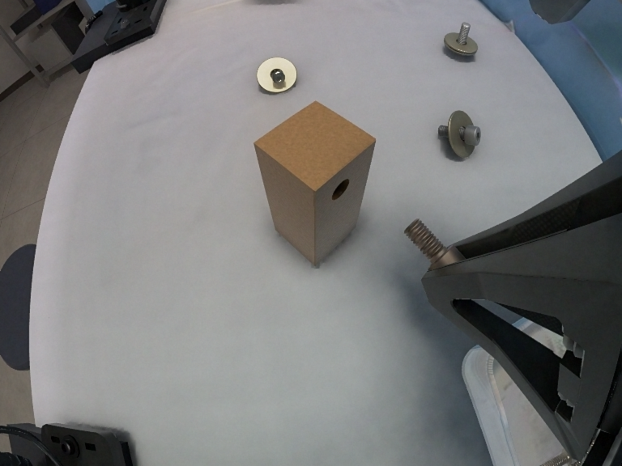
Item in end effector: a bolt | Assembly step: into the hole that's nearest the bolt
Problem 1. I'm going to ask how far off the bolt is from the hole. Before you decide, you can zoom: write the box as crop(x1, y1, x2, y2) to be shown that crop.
crop(300, 60, 490, 250)
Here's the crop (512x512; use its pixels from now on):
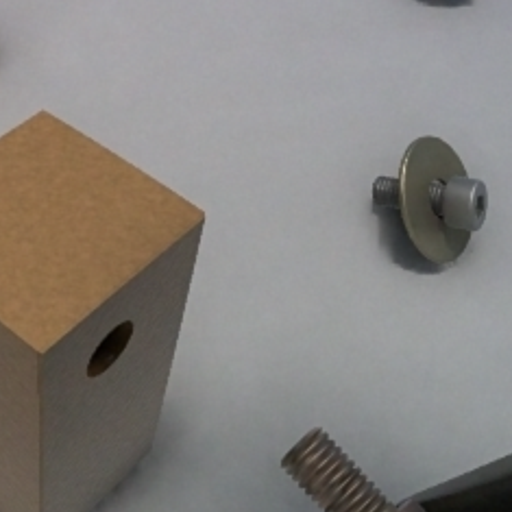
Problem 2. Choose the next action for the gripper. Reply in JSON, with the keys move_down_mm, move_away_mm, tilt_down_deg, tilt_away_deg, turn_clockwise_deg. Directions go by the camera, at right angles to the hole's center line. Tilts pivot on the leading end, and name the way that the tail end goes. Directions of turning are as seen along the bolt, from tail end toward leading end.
{"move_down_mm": 6.0, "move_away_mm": 0.6, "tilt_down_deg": -7, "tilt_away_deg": -1, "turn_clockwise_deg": 0}
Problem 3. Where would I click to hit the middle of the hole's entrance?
(110, 349)
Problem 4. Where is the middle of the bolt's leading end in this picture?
(298, 444)
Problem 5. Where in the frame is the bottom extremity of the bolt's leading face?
(277, 464)
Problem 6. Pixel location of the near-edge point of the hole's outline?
(100, 342)
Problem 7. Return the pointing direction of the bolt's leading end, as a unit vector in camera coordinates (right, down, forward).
[-0.64, -0.72, 0.27]
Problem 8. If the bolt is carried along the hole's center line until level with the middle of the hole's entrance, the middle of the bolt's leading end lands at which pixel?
(134, 316)
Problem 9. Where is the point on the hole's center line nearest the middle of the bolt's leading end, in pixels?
(271, 478)
